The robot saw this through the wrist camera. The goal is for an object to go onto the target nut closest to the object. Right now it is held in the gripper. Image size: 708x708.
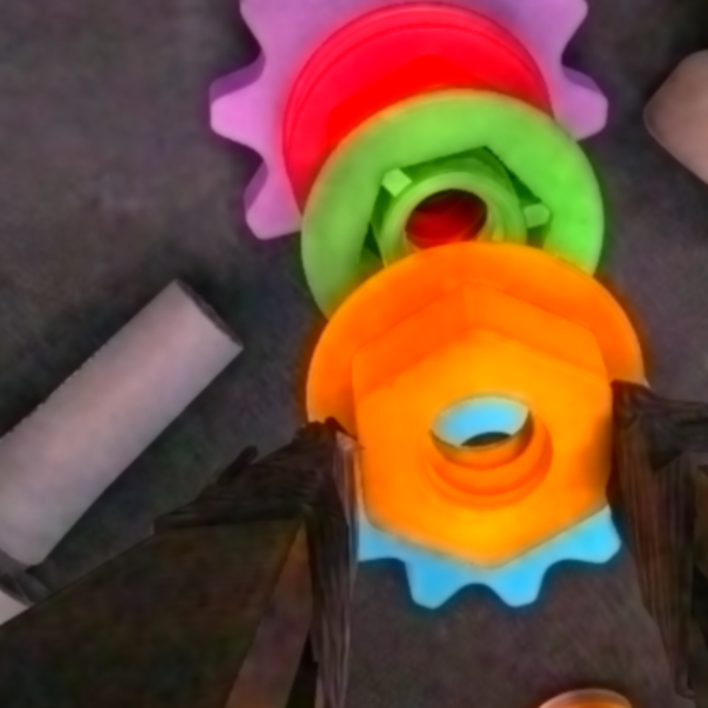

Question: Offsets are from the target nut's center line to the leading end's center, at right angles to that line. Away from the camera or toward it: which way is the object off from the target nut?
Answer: away

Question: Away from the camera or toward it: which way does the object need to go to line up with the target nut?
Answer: toward

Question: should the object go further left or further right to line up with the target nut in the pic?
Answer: further right

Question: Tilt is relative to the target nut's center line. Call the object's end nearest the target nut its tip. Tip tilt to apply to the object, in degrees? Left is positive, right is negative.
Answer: +4°
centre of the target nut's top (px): (455, 242)
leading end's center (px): (475, 391)
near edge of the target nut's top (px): (406, 101)
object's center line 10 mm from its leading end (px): (484, 443)
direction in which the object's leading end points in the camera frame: [-0.04, -0.52, 0.86]
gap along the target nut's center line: 22 mm
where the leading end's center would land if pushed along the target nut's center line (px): (444, 299)
